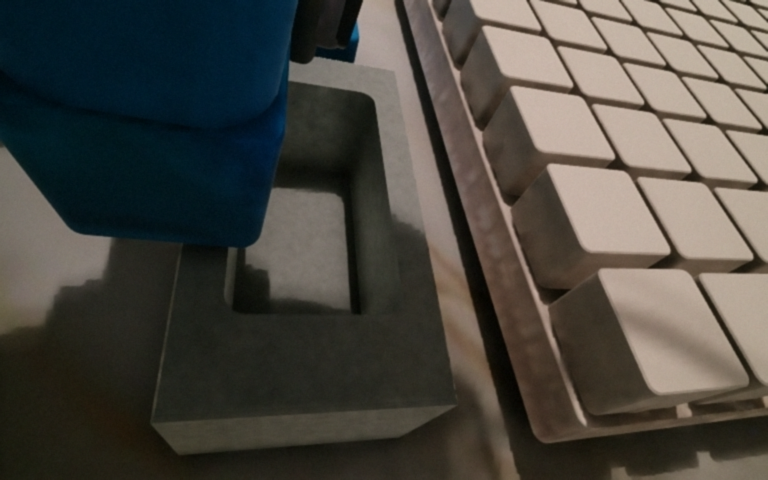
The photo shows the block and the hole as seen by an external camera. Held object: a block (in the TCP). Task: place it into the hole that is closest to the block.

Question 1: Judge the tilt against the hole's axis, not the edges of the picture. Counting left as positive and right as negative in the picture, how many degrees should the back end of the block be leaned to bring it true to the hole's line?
4°
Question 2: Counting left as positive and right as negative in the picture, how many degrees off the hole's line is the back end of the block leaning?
-4°
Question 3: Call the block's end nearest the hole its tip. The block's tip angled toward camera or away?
away
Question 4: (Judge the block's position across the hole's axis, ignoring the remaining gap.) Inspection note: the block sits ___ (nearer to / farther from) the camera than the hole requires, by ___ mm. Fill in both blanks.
Farther from, 12 mm
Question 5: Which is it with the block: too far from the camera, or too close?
Too far from the camera, 12 mm.
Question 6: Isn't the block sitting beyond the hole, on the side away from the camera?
Yes
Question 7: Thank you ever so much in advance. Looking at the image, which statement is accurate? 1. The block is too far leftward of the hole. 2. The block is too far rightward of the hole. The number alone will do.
1
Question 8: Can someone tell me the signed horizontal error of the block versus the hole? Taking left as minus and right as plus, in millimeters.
-27 mm
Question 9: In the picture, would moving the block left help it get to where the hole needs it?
No
